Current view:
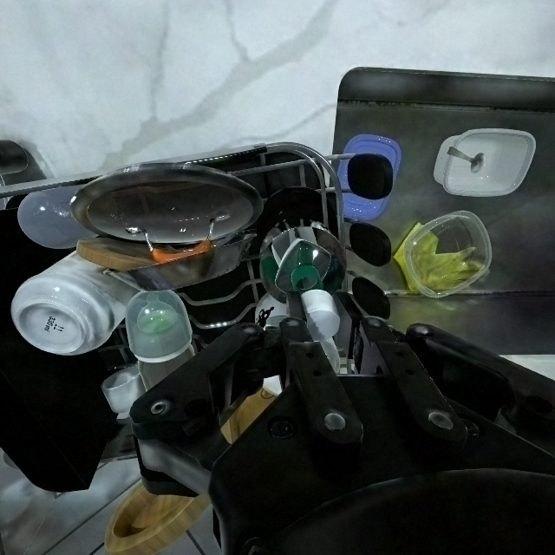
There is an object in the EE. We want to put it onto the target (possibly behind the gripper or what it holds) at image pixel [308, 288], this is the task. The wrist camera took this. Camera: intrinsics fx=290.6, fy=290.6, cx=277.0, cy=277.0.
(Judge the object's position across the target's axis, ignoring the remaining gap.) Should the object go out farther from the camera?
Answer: Yes
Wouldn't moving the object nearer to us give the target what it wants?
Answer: No
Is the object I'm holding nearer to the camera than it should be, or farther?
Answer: It's nearer than it should be.
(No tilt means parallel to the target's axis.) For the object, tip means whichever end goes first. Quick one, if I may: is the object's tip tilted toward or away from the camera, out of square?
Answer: Toward
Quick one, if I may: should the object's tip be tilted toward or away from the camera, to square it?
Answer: Away
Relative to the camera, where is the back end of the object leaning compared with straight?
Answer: Away from the camera
